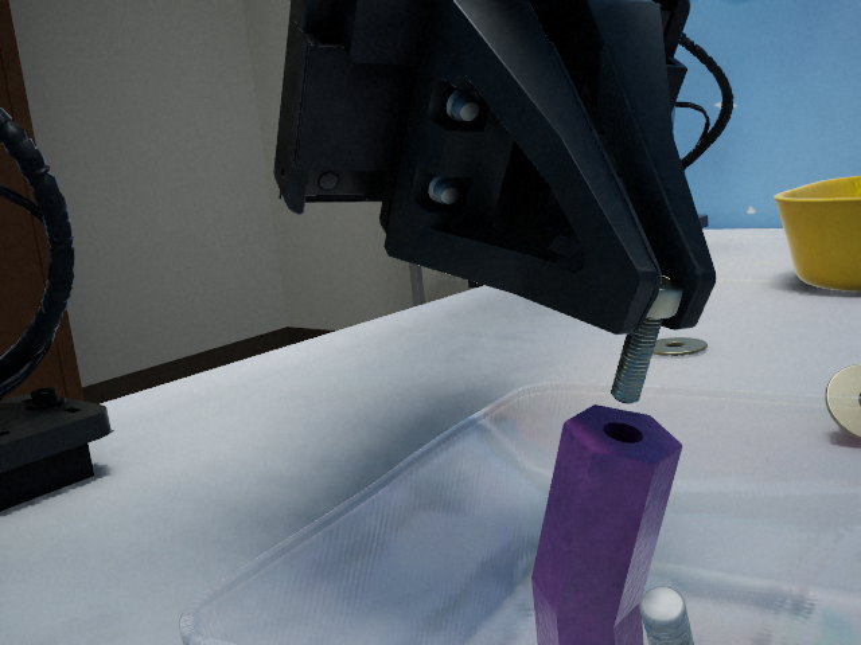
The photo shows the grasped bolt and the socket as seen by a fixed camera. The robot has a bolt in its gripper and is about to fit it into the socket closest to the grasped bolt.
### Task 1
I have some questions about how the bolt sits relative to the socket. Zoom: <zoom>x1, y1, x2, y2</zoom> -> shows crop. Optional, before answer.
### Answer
<zoom>520, 290, 710, 480</zoom>
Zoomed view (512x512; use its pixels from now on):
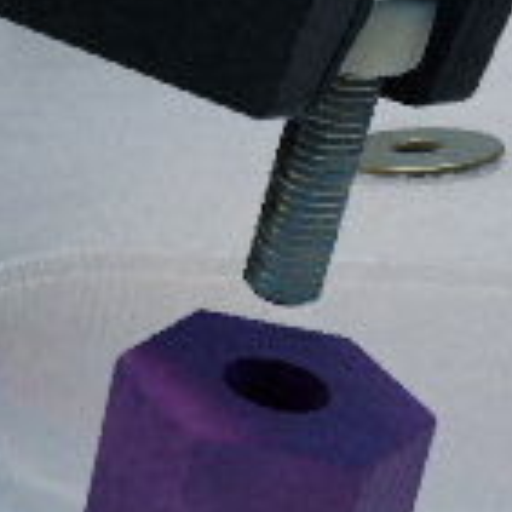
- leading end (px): (279, 290)
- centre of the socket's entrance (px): (276, 384)
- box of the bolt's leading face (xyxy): [240, 268, 319, 312]
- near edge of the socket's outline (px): (270, 409)
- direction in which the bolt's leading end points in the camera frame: [-0.14, 0.88, 0.46]
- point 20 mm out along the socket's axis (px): (332, 147)
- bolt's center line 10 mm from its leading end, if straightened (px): (307, 171)
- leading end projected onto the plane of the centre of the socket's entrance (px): (260, 372)

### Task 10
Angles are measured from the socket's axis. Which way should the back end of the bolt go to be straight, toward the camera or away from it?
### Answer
Away from the camera, by 4°.
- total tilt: 5°
